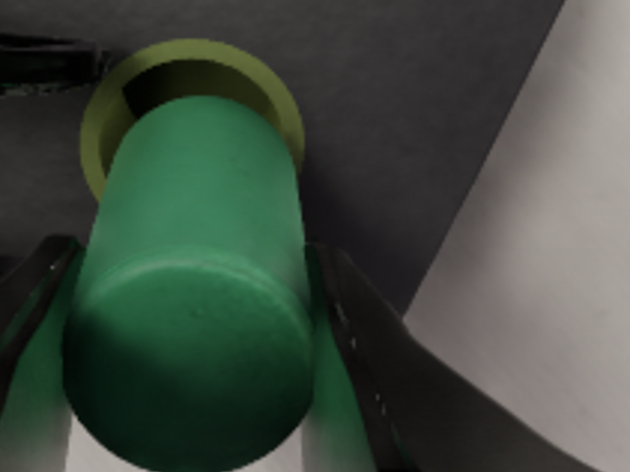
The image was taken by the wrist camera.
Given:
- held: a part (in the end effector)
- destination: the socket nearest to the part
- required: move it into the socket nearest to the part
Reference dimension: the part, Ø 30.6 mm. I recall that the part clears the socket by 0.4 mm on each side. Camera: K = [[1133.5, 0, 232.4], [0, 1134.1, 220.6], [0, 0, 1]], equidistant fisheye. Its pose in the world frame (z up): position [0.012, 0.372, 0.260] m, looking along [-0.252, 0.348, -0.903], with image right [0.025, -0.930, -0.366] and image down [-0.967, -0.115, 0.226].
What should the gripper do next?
Tilt the part's rear end 4° to the far side, pivoting on its leading end. Move the part 2.3 mm left and 3.7 mm to the near side. Then guide it straight in.
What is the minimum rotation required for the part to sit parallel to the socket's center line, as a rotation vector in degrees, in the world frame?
[0, -4, -2]
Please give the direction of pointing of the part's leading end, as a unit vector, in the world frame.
[0.14, 0.36, -0.92]
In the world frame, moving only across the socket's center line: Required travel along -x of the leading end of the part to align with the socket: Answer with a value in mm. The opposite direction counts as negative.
-3.7
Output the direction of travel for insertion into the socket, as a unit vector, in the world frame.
[0.21, 0.36, -0.91]
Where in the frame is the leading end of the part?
x=202, y=182
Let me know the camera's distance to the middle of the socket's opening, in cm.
18.9 cm
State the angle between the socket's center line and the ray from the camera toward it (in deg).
23°
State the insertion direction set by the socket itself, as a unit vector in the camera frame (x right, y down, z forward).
[0.00, -0.45, 0.89]
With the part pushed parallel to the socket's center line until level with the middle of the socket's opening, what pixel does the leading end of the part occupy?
x=203, y=169
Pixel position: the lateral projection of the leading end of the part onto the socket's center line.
x=190, y=161
